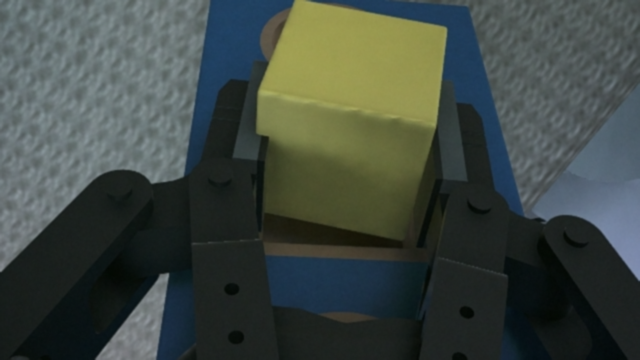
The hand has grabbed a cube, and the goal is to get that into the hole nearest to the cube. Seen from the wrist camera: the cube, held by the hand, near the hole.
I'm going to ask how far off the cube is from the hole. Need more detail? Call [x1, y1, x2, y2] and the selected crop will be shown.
[200, 0, 520, 320]
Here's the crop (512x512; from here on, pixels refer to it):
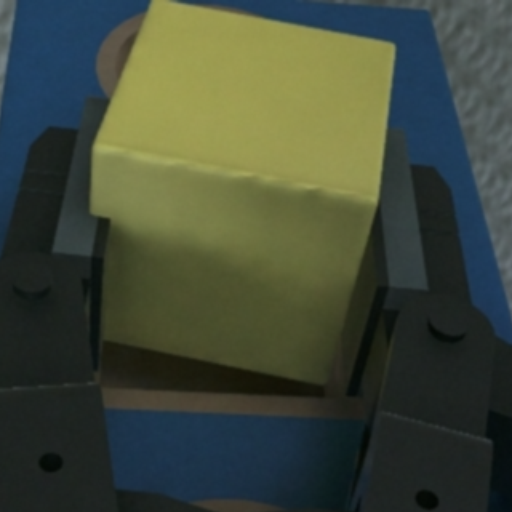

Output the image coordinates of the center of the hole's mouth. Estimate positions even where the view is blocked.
[222, 299]

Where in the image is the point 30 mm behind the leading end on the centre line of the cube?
[249, 125]

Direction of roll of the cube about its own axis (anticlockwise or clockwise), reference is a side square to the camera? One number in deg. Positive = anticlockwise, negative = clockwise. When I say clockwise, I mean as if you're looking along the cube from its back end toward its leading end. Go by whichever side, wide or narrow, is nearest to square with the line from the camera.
-3.1

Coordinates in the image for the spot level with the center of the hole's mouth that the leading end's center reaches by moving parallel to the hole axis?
[222, 289]

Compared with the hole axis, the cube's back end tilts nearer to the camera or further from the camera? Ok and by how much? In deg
further, 1.7 degrees

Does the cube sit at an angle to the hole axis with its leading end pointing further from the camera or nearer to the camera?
nearer

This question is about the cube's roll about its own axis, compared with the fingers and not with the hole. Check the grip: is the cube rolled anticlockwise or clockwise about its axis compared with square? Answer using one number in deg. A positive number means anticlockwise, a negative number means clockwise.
-7.6

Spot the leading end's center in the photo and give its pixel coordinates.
[224, 277]

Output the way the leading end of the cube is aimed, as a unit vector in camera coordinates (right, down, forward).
[-0.09, 0.69, 0.72]

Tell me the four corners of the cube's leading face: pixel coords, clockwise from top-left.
[137, 182], [349, 224], [326, 388], [83, 338]

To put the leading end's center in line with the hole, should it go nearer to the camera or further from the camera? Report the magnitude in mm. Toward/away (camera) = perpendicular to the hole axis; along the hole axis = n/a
nearer, 2 mm

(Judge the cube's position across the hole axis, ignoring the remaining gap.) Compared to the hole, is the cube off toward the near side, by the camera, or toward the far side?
Toward the far side, 2 mm.

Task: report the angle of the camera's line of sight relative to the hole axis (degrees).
42.3 degrees

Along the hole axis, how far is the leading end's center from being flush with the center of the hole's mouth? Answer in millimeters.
3 mm

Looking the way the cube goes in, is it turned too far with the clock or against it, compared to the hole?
With it

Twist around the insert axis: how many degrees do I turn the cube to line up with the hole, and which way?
11.9°, counterclockwise

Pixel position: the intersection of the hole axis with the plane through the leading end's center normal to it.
[224, 287]
